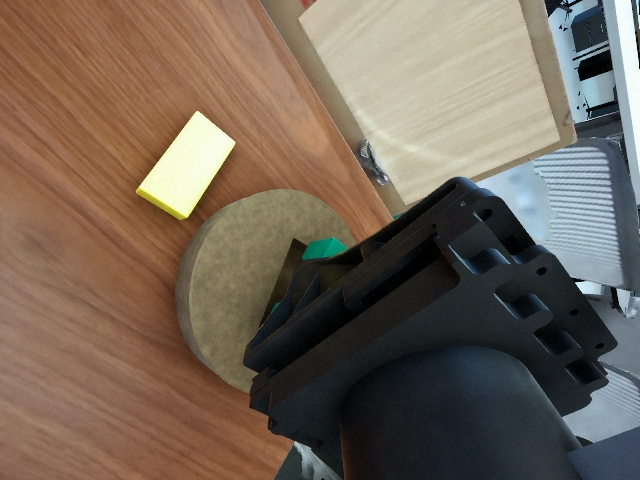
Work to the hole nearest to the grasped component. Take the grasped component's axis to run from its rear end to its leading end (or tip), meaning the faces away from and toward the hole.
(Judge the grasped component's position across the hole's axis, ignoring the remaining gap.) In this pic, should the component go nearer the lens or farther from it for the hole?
Nearer
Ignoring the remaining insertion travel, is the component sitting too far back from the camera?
Yes.
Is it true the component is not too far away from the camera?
No
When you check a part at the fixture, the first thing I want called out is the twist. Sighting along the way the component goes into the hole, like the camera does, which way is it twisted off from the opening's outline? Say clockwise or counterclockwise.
clockwise
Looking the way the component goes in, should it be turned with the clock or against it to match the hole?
Against it
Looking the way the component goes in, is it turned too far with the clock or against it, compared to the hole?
With it
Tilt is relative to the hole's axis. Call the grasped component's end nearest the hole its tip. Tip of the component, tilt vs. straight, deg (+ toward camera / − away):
-8.2°
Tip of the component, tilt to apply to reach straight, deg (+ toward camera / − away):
8.2°
